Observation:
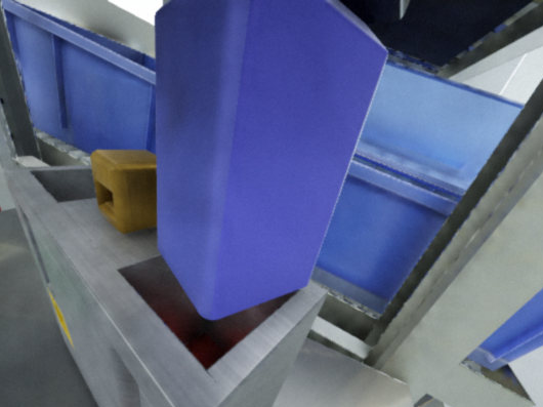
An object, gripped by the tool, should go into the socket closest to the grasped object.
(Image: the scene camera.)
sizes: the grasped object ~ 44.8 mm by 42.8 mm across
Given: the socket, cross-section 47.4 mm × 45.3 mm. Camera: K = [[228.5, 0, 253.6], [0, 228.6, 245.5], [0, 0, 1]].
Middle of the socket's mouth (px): (213, 280)
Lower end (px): (231, 264)
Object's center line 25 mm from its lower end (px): (241, 201)
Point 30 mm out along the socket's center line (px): (224, 203)
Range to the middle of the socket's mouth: 8.5 cm
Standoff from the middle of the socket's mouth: 0.004 m
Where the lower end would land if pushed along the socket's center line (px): (230, 272)

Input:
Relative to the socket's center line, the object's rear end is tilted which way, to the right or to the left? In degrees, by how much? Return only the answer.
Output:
Left, 1°

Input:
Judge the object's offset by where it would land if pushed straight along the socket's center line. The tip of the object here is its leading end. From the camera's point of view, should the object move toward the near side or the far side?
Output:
Toward the near side.

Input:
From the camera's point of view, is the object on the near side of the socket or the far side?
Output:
The far side.

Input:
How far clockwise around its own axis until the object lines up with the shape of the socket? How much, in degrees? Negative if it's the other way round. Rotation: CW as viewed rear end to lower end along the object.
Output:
-14

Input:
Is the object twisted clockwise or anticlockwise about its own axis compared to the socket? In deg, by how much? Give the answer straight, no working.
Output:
Clockwise, 14°

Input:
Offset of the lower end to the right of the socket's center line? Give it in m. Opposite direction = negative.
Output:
0.006

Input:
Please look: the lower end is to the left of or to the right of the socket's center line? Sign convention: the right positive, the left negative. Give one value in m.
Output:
0.006

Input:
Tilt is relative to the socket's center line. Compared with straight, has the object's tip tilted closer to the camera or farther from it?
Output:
Closer to the camera.
